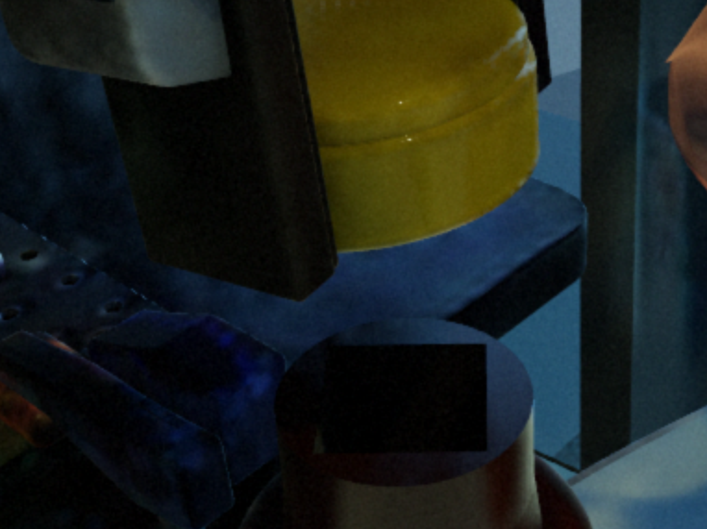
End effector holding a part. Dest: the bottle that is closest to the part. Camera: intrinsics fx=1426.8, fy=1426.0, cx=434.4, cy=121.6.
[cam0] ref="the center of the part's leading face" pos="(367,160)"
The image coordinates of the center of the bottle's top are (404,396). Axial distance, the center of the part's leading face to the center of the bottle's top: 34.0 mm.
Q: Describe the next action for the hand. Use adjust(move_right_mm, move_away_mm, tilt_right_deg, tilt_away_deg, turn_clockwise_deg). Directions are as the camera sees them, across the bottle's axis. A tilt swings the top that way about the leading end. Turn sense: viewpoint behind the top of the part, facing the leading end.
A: adjust(2.6, -1.1, 4, -3, 0)

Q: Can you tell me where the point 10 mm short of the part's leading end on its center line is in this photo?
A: (355,82)

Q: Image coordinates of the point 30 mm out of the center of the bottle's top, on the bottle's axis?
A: (391,194)

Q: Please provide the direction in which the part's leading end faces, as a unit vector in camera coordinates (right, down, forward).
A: [0.11, 0.89, 0.44]

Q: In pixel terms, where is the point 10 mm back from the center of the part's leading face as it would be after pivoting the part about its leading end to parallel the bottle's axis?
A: (361,84)

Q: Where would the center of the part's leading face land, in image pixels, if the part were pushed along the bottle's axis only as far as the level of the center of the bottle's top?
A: (383,392)
